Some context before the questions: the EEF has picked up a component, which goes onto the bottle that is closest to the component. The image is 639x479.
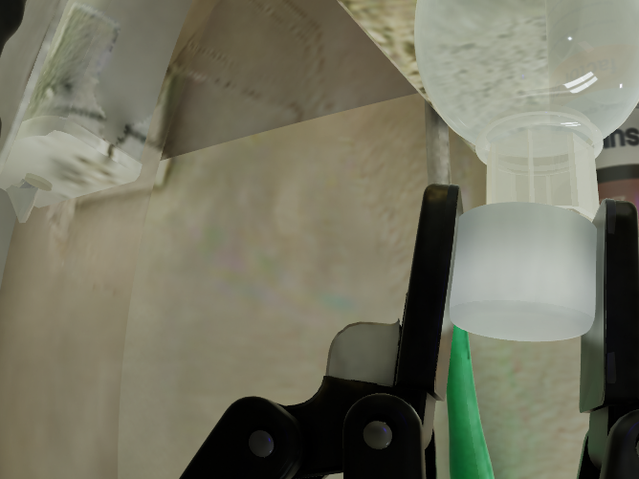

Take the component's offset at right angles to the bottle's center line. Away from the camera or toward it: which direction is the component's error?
Toward the camera.
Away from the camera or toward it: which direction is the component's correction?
Away from the camera.
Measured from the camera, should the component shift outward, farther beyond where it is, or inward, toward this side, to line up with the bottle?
Outward
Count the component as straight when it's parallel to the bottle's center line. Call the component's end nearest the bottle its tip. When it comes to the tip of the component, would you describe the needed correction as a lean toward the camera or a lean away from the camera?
Toward
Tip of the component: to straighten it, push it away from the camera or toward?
Toward
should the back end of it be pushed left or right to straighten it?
right
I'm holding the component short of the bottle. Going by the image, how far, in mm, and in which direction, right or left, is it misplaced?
3.5 mm, left
